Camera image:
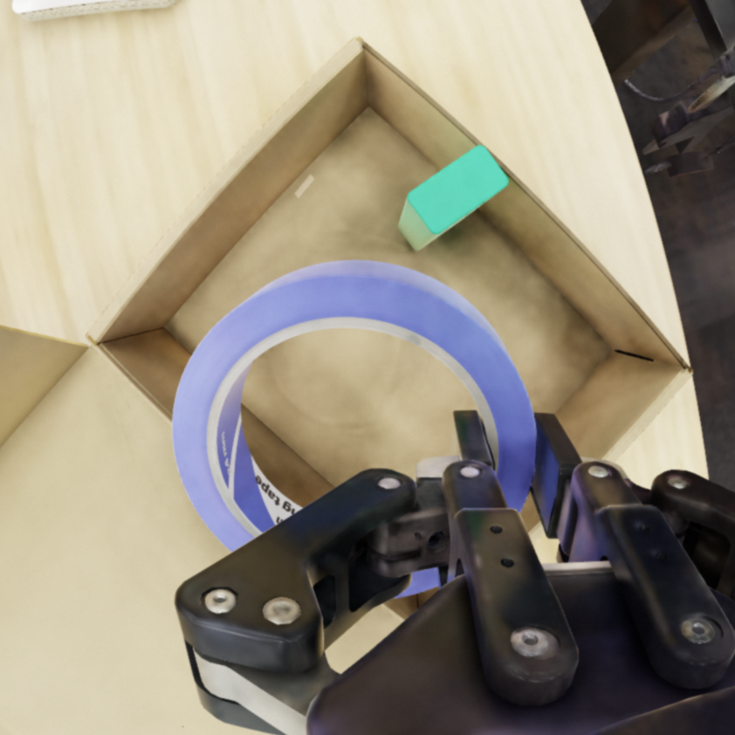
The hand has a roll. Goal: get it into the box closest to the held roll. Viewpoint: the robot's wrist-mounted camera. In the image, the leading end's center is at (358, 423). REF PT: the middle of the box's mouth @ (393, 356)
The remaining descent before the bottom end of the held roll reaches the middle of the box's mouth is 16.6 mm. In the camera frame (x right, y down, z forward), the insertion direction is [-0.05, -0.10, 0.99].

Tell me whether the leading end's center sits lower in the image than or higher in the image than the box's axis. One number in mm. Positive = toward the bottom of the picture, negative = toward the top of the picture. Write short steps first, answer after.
Leading end at (358, 423), box at (393, 356)
Gap along the axis ≈ 16.6 mm
Pushed straight in, it lands at (359, 412)
Its miss has a component of 56.0 px toward the bottom of the picture
Scale that way ≈ 2.91 px/mm
Offset = 56.0 / 2.91 = 19.2 mm
Final answer: 19.2

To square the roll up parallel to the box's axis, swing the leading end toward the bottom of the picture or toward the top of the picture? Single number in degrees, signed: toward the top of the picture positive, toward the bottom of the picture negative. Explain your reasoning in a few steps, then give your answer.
Leading end at (358, 423)
20 mm back along its center line: (352, 453)
If it were straight, that would be at (355, 441)
The difference has a component of 12.8 px toward the bottom of the picture
At about 3.41 px/mm, that's 12.8 / 3.41 = 3.8 mm
Its back end leans asin(3.8 / 20) = 11° that way, so its leading end points toward the top of the picture
Final answer: -11

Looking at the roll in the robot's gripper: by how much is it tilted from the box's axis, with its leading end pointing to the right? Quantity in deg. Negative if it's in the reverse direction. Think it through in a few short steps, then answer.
Leading end at (358, 423)
20 mm back along its center line: (352, 453)
If it were straight, that would be at (355, 441)
The difference has a component of 3.5 px to the left
At about 3.57 px/mm, that's 3.5 / 3.57 = 1.0 mm
Its back end leans asin(1.0 / 20) = 3° that way, so its leading end points to the right
Final answer: 3

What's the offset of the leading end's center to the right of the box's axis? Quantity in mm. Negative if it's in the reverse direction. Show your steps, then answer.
Leading end at (358, 423), box at (393, 356)
Gap along the axis ≈ 16.6 mm
Pushed straight in, it lands at (359, 412)
Its miss has a component of 33.6 px to the left
Scale that way ≈ 2.96 px/mm
Offset = 33.6 / 2.96 = 11.4 mm
Final answer: -11.4
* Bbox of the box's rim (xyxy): [93, 44, 685, 631]
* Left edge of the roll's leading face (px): (202, 419)
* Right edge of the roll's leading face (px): (521, 424)
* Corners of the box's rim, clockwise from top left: (365, 44), (685, 365), (420, 631), (93, 344)
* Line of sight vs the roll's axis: 25 degrees
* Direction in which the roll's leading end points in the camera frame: [0.00, -0.29, 0.96]
